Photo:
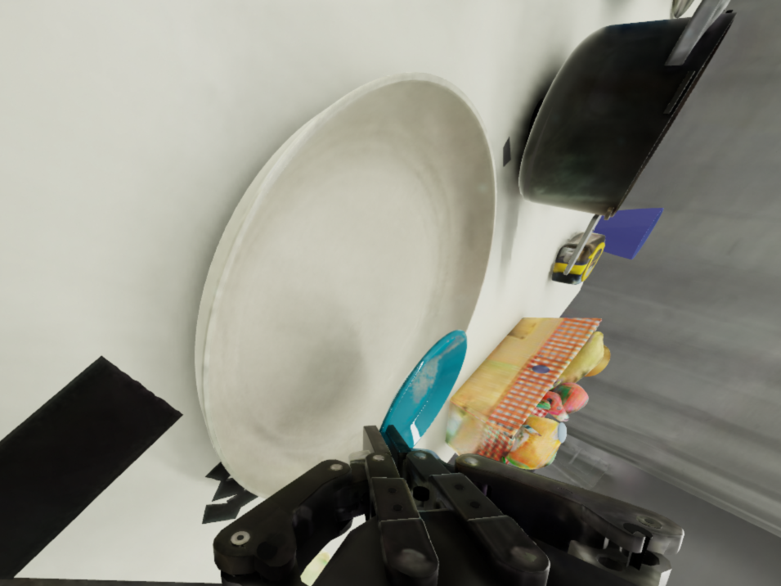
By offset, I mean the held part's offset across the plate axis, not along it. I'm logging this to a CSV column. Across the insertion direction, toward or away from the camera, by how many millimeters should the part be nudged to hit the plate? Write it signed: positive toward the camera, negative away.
9.1
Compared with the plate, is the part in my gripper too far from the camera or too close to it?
It's too far from the camera.
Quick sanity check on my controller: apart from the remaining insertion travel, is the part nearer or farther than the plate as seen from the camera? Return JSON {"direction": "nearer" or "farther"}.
{"direction": "farther"}
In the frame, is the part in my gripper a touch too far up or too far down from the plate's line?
down
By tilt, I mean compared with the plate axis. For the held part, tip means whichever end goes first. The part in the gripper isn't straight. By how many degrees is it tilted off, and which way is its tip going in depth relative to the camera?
5°, tip toward the camera
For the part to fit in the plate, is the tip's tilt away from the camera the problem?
No
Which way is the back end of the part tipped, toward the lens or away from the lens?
Away from the lens
